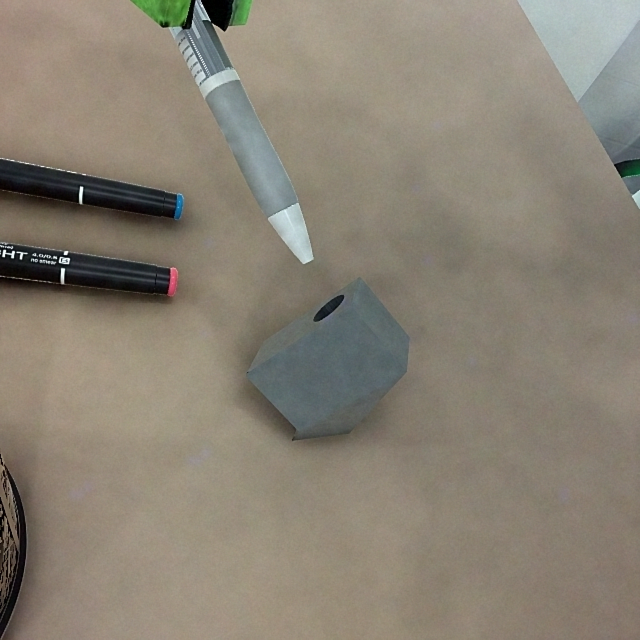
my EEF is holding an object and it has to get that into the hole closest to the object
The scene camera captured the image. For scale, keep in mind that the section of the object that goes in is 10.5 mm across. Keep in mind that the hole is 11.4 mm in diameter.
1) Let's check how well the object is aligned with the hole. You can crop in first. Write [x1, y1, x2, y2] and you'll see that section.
[190, 140, 430, 380]
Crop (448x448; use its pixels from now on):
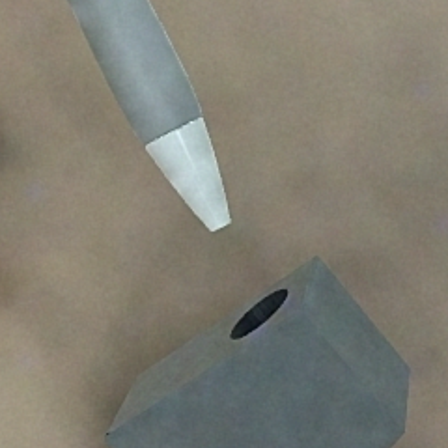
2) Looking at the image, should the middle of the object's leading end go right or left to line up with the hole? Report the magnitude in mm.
left, 4.1 mm
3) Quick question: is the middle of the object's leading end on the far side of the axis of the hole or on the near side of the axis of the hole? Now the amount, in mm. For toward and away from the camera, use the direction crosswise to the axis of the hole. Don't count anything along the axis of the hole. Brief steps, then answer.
Leading end at (221, 227), hole at (258, 314)
Gap along the axis ≈ 13.6 mm
Pushed straight in, it lands at (277, 294)
Its miss has a component of 2.5 px to the far side
Scale that way ≈ 1.72 px/mm
Offset = 2.5 / 1.72 = 1.5 mm
Answer: far side, 1.5 mm
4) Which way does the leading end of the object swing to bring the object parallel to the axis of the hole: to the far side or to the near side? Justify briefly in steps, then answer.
If it were straight, the object would be seen about 80° from end-on
It's seen about 87° from end-on
Its tail end leans 87 - 80 = 7° to the far side, so its leading end points to the near side
Answer: far side
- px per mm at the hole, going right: 6.6
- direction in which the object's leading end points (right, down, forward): [0.45, 0.88, 0.16]
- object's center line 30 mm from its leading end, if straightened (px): (86, 67)
